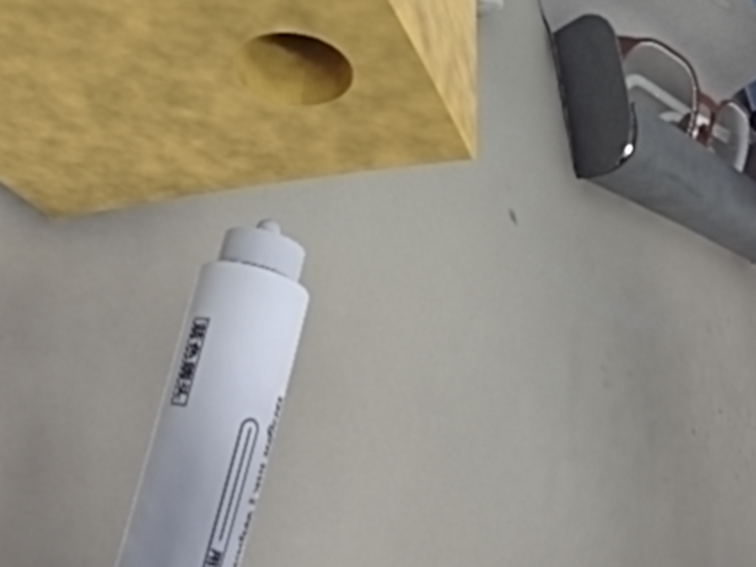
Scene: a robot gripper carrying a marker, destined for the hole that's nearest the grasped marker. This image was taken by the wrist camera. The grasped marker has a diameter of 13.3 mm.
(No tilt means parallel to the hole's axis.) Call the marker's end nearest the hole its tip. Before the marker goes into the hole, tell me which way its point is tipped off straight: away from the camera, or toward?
Toward
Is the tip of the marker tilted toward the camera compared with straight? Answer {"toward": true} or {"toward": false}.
{"toward": true}
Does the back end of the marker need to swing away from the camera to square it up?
No
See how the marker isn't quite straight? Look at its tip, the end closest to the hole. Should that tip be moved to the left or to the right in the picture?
Left
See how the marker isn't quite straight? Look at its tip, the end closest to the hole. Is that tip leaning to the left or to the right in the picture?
Right
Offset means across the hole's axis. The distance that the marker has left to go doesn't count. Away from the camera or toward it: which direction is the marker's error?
Away from the camera.
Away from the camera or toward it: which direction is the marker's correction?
Toward the camera.
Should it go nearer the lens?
Yes
